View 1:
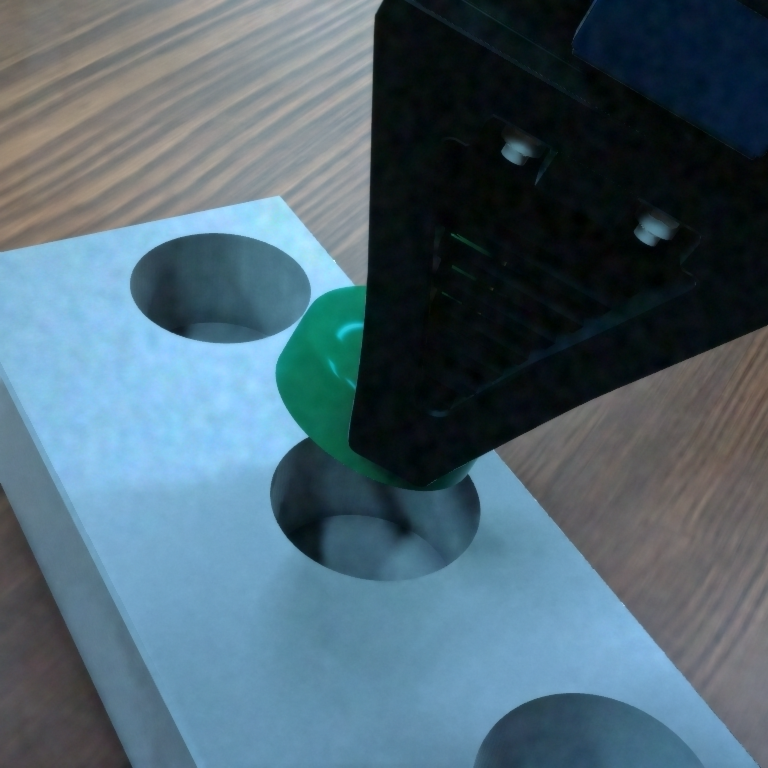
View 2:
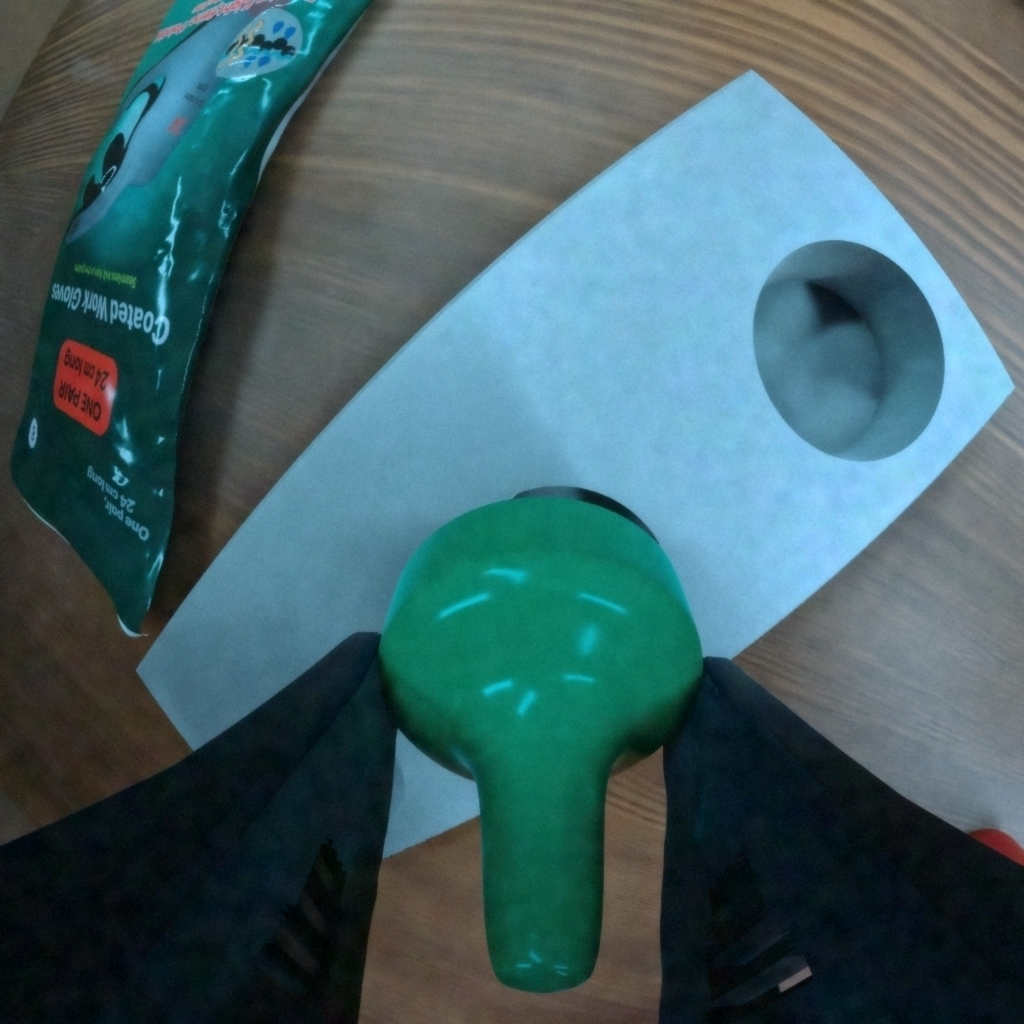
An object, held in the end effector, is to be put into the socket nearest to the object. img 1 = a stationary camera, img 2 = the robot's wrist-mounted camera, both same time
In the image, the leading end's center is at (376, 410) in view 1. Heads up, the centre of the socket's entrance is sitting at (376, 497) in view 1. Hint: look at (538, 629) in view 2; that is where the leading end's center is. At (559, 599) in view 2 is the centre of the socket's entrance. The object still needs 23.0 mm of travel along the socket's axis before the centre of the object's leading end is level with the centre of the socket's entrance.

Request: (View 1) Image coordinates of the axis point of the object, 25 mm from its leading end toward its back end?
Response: (440, 308)
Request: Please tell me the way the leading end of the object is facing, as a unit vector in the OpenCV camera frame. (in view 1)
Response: [-0.46, 0.72, 0.52]
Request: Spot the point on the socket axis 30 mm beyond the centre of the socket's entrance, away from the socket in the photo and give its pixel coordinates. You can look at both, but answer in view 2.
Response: (533, 668)
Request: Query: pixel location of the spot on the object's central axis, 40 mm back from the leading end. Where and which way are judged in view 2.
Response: (541, 909)
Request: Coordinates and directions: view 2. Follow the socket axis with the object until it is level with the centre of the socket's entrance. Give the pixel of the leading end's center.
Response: (557, 584)
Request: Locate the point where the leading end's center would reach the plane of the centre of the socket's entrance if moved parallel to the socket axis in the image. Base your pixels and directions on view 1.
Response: (361, 495)
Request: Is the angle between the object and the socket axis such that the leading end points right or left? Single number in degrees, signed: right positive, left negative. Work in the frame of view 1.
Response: -19
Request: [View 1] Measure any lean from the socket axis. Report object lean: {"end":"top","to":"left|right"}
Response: {"end":"top","to":"right"}
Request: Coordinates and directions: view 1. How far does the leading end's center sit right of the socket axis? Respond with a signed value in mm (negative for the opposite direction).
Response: -2.9
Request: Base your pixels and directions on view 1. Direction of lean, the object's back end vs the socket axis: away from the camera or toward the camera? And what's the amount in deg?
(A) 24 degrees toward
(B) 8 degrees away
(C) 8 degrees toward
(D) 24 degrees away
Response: B
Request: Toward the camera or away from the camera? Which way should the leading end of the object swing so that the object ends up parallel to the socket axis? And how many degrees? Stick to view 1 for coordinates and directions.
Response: away, 8 degrees
